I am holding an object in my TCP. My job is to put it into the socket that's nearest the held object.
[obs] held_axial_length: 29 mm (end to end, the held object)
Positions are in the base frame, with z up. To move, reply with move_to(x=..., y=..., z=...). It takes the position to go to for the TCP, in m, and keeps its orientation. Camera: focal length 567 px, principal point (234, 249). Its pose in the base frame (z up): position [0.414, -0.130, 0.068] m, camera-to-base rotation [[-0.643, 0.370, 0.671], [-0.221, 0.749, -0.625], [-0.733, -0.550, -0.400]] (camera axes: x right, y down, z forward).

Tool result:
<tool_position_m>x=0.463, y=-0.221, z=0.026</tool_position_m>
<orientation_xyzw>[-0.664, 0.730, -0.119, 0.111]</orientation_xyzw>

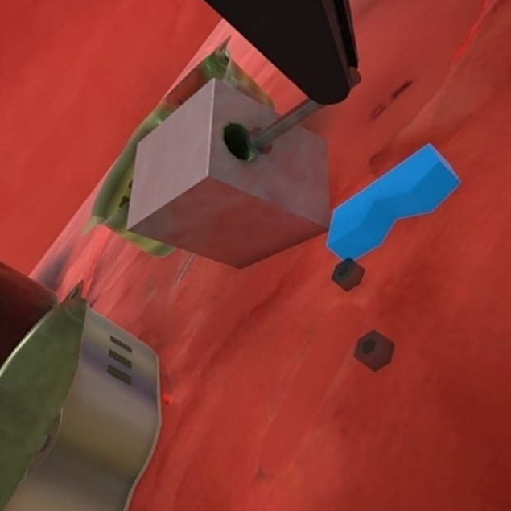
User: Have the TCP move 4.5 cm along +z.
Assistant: move_to(x=0.463, y=-0.221, z=0.071)
